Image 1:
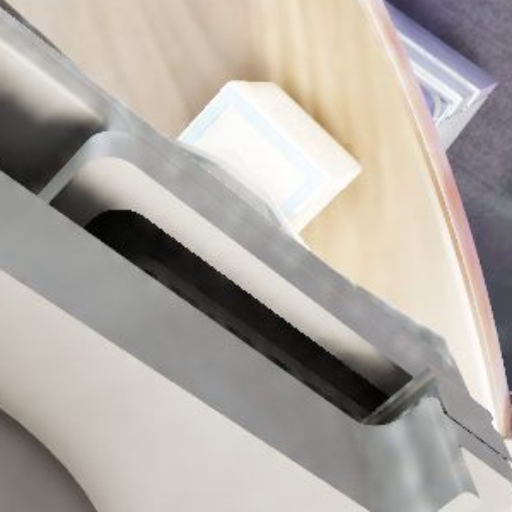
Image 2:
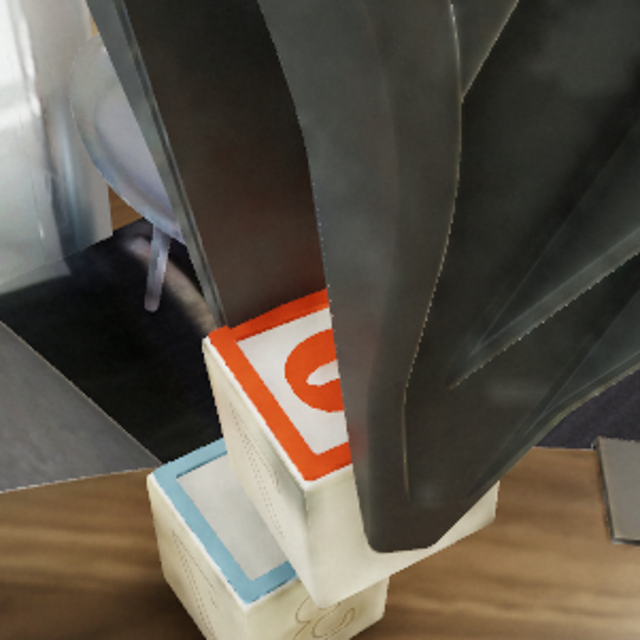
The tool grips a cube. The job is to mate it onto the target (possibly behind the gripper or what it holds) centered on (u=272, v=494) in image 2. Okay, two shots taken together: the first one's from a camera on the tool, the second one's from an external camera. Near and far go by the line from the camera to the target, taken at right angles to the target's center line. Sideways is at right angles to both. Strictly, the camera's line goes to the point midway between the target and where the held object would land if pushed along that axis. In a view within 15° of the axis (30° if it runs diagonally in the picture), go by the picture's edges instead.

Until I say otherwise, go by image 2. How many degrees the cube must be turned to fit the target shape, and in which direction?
6° counterclockwise
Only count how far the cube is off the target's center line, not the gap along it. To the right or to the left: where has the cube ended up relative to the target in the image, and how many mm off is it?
To the right, 13.5 mm
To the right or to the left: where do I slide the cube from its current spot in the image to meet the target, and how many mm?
To the left, 13.5 mm
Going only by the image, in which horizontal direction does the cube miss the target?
Rightward
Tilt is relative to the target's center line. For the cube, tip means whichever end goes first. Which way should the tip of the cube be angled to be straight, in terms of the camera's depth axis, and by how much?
Toward the camera, 2°
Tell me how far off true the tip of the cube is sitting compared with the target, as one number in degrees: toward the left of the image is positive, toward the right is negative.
-6°
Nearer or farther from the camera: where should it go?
farther
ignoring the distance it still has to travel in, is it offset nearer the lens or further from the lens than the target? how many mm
nearer the lens, 1.4 mm
